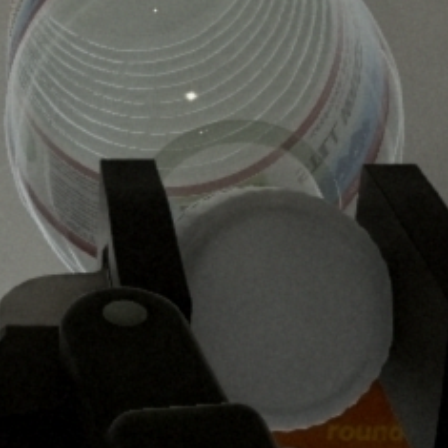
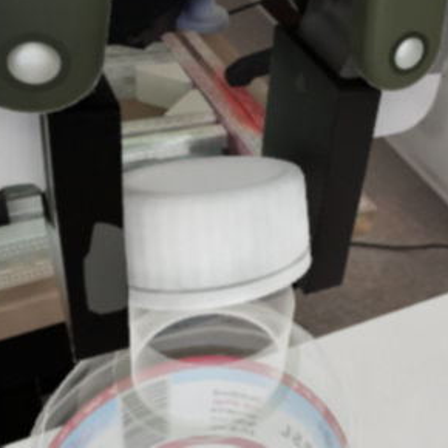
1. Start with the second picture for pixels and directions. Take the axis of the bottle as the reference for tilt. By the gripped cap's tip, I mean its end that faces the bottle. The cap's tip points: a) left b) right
b

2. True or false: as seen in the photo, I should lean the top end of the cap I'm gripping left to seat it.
False

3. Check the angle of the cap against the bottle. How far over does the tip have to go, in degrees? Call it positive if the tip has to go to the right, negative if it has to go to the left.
-9°

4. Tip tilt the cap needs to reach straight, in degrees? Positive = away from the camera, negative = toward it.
+23°

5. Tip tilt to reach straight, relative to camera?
23° away from the camera.

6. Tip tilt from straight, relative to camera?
23° toward the camera.
